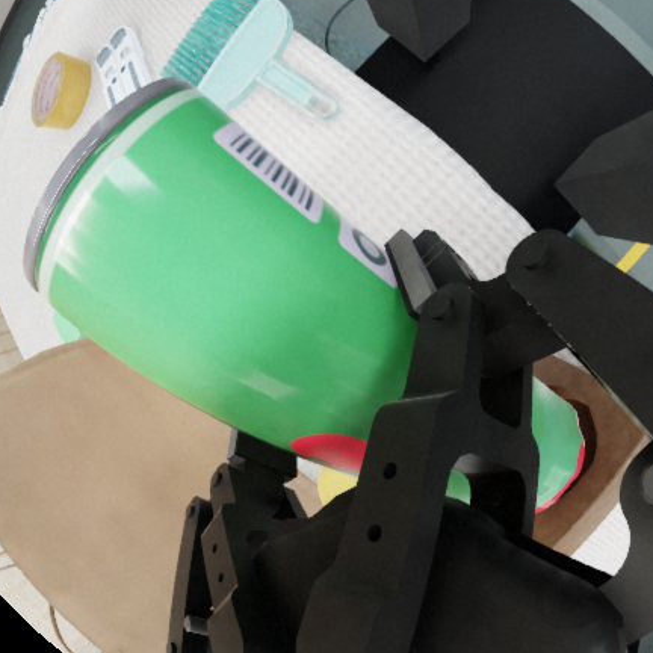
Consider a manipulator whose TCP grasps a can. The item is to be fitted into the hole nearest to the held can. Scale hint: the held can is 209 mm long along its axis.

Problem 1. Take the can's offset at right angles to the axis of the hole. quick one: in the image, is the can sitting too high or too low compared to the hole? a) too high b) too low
b
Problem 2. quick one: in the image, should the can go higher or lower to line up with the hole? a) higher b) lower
a
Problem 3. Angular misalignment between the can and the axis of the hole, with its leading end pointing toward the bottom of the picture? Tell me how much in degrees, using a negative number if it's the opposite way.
-2
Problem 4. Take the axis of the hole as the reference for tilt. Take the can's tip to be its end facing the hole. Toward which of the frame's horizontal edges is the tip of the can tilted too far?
Toward the top edge
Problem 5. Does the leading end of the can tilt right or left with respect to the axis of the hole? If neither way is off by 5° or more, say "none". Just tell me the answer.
none
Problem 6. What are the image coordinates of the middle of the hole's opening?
[535, 444]
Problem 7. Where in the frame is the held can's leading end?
[521, 452]
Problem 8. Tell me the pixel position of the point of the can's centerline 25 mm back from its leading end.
[499, 442]
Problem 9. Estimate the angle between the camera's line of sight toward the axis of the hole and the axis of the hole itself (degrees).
29
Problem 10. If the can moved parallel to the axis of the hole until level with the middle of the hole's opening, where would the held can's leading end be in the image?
[533, 458]
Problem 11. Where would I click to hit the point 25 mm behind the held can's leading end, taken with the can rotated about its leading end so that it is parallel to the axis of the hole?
[498, 440]
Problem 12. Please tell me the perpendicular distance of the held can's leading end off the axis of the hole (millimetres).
8.2
